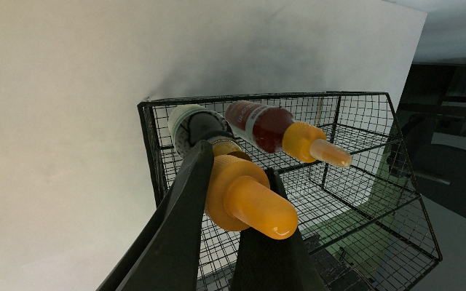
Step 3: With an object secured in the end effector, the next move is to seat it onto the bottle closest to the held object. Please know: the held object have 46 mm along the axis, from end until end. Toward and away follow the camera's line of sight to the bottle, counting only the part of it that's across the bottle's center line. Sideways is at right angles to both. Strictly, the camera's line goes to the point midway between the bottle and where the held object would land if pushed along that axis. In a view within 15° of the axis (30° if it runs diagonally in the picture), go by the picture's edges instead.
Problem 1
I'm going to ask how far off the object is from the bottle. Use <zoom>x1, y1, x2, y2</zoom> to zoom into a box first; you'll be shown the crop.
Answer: <zoom>110, 51, 350, 291</zoom>
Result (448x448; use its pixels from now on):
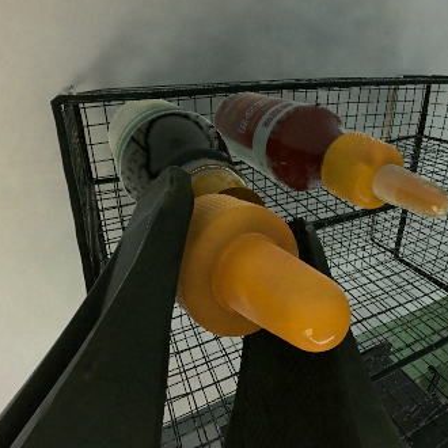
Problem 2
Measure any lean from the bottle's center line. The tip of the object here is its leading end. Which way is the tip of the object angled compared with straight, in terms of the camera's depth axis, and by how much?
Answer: Away from the camera, 12°
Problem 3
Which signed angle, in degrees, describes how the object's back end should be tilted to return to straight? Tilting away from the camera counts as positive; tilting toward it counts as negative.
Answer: +12°
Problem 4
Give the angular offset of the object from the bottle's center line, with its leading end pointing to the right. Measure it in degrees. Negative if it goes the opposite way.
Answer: -10
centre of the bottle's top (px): (231, 224)
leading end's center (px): (212, 251)
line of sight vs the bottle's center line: 37 deg
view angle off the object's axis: 27 deg
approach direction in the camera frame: [-0.40, -0.31, 0.86]
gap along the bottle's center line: 9.5 mm
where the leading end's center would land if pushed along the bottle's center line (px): (201, 235)
